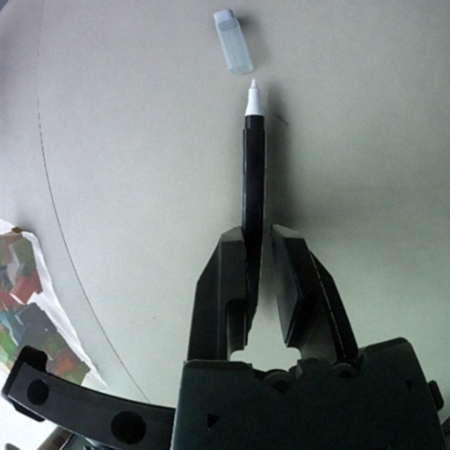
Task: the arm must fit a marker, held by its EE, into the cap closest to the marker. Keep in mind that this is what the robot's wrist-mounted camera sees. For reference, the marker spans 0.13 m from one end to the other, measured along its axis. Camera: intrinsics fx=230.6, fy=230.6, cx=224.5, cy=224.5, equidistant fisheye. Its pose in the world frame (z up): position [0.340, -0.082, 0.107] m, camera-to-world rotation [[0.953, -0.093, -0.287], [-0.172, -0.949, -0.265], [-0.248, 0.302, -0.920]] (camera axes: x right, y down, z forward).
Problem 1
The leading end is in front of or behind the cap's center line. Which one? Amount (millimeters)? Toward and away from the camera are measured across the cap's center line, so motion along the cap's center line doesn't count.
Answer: 2.3 mm in front

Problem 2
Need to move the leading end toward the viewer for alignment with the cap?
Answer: no

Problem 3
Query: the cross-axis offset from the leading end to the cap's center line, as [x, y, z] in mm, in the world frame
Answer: [-4.4, -0.3, -2.1]

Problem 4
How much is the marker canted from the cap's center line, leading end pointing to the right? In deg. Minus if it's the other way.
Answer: 14

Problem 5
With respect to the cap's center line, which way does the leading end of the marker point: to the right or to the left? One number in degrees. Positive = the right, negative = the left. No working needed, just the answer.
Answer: 14

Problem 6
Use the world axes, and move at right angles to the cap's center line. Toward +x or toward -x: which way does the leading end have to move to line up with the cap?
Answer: -x

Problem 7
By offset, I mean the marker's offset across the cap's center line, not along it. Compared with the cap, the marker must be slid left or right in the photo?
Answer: Left
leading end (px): (254, 78)
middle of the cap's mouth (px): (241, 69)
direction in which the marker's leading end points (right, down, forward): [0.00, -0.96, -0.29]
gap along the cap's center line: 6.5 mm
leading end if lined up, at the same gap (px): (245, 82)
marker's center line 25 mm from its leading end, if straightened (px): (268, 132)
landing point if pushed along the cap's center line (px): (250, 65)
